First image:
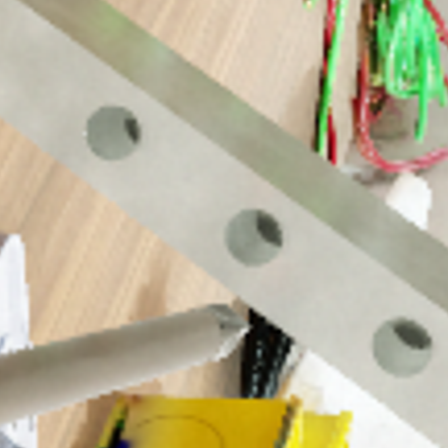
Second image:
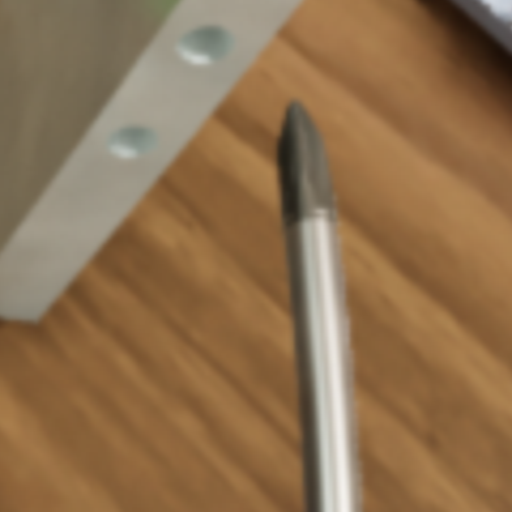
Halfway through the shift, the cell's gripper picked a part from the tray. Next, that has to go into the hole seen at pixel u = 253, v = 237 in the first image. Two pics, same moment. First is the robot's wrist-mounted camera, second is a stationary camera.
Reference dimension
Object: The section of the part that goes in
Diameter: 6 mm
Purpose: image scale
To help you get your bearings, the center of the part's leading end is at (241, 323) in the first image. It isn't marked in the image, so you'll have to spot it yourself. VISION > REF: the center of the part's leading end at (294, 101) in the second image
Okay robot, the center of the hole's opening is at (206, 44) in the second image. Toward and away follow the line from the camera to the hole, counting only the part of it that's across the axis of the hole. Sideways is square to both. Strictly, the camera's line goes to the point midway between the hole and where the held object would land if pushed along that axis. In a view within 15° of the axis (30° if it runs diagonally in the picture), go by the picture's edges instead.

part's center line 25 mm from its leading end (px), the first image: (162, 344)
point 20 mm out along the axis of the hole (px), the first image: (218, 257)
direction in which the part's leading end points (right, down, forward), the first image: [0.47, 0.06, 0.88]
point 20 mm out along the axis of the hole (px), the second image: (231, 193)
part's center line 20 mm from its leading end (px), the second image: (314, 274)
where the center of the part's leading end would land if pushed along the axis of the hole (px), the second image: (278, 28)
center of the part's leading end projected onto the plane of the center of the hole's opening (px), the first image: (258, 310)
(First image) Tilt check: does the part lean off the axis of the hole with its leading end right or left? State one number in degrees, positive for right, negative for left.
7.6
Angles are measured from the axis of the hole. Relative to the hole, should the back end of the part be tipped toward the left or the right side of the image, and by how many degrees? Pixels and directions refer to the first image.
Toward the right side, 7.6 degrees
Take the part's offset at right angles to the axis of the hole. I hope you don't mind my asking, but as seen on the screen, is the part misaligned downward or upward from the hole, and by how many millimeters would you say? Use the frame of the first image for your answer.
Downward, 8.8 mm
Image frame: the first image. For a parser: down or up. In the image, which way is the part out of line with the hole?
down
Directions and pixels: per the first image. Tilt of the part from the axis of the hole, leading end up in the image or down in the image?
down
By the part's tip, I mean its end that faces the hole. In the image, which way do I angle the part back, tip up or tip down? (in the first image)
Tip up
